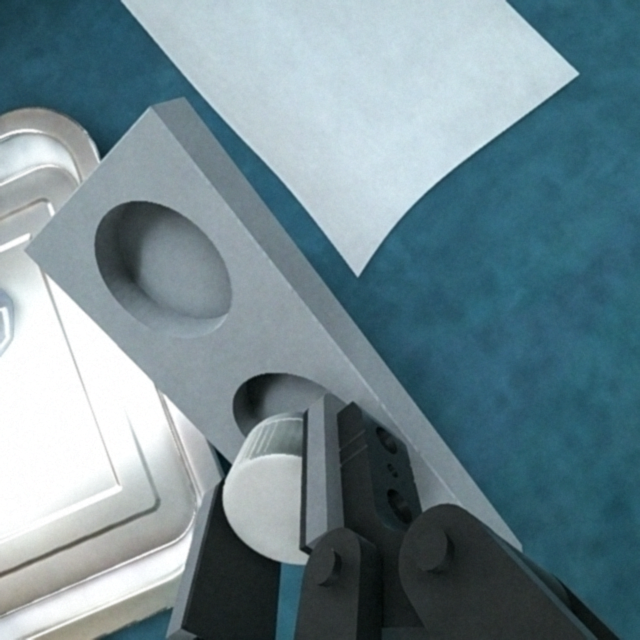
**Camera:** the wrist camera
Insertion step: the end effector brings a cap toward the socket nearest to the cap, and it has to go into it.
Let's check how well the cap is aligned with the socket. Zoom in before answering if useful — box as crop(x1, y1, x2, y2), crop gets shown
crop(180, 310, 500, 630)
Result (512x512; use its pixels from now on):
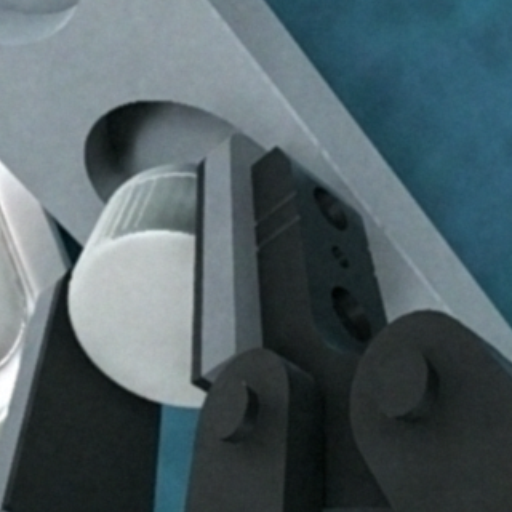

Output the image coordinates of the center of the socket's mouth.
[182, 184]

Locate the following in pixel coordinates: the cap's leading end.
[197, 250]

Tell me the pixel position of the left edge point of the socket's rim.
[85, 141]

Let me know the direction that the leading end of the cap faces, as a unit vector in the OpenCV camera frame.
[0.17, -0.34, 0.93]

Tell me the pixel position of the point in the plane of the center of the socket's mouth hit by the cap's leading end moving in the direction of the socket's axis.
[222, 185]

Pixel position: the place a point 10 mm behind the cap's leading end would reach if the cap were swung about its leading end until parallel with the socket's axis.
[176, 303]

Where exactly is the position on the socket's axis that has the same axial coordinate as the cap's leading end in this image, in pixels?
[153, 247]

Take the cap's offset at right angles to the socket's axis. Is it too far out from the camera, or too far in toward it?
Too far in toward the camera, 4.1 mm.

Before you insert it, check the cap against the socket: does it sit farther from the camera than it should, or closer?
Closer

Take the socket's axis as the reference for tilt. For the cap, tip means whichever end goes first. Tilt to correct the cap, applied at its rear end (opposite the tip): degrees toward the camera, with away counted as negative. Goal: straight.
-15°

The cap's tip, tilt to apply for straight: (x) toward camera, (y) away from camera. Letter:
x

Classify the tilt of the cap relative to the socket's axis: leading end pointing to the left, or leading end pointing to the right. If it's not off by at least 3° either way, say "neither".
neither

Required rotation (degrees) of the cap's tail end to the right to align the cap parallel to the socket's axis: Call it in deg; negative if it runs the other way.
-2

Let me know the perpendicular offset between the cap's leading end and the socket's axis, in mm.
7.9 mm
